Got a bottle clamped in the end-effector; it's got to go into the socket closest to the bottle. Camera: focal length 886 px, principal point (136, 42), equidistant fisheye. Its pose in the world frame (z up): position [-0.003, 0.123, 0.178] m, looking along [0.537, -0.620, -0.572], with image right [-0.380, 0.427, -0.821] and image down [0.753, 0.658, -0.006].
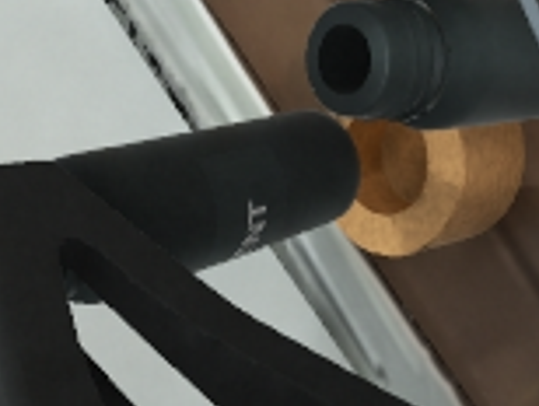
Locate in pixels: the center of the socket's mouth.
(383, 159)
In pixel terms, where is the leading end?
(316, 165)
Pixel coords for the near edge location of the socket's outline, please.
(427, 153)
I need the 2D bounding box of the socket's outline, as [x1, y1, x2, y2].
[341, 103, 428, 215]
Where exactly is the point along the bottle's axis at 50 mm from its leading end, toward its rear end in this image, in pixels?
(132, 216)
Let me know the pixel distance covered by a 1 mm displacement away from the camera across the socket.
3.5
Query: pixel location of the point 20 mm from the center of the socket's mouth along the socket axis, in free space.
(321, 167)
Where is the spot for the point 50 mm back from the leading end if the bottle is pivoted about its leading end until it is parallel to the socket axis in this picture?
(107, 189)
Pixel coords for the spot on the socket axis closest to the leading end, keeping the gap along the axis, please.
(310, 169)
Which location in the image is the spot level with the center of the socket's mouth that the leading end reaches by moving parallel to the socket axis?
(389, 156)
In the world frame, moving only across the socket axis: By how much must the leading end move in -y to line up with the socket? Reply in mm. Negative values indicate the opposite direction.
1
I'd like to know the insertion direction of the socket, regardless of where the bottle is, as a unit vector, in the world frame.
[0.00, 0.00, -1.00]
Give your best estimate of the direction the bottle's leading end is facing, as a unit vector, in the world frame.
[0.03, -0.15, -0.99]
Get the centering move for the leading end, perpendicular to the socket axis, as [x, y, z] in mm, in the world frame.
[1.8, -0.7, 0.0]
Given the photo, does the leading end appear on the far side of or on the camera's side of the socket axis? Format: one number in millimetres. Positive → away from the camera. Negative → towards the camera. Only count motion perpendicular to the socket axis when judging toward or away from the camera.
-2
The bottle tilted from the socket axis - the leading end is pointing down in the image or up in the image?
Up
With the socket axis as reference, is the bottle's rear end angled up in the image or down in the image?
Down
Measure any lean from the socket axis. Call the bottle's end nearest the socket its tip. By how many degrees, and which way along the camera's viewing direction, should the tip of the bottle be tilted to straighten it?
7° toward the camera
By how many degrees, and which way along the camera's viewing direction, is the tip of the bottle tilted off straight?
7° away from the camera
